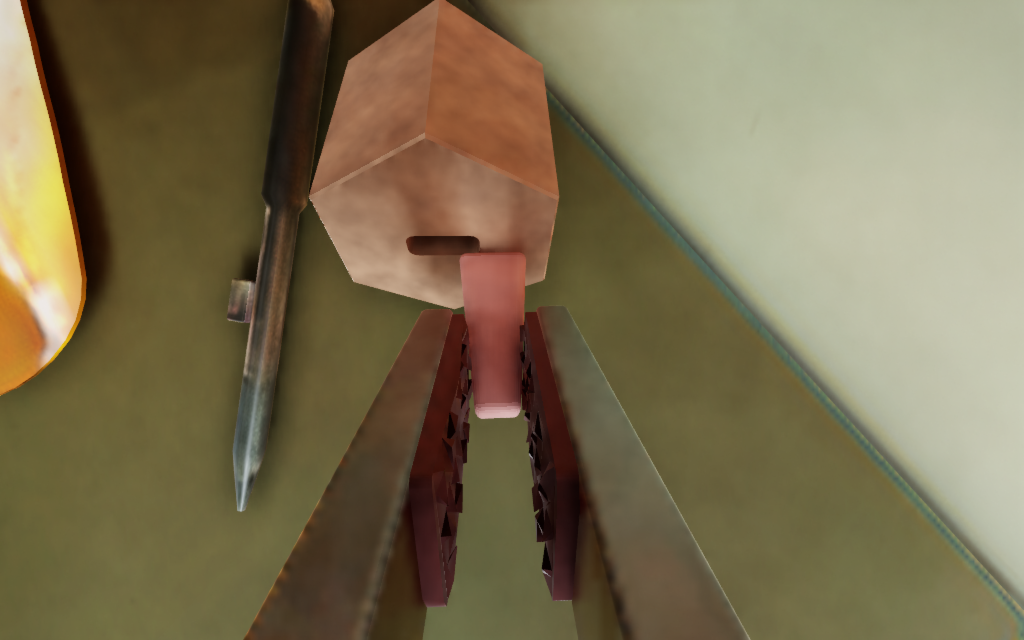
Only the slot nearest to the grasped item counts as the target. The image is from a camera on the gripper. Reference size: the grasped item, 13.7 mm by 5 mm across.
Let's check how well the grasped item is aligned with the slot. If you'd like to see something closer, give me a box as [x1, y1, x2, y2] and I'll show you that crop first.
[340, 190, 610, 460]
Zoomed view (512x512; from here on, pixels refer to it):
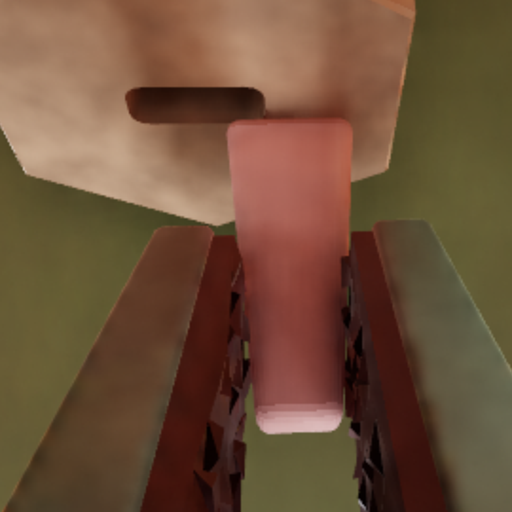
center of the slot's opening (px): (196, 106)
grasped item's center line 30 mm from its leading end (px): (298, 385)
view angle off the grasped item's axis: 52°
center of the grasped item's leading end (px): (289, 127)
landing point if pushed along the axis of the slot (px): (289, 121)

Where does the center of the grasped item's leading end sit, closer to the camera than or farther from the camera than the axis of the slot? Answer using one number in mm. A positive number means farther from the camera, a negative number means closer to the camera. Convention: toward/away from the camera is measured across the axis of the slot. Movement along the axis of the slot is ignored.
2.0

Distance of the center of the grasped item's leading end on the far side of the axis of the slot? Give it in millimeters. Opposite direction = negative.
2.0
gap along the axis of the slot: 0.8 mm

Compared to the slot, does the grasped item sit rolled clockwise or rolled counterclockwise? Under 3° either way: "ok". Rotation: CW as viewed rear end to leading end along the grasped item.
ok

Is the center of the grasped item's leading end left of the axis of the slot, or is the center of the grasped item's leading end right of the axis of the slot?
right
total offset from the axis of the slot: 10.4 mm
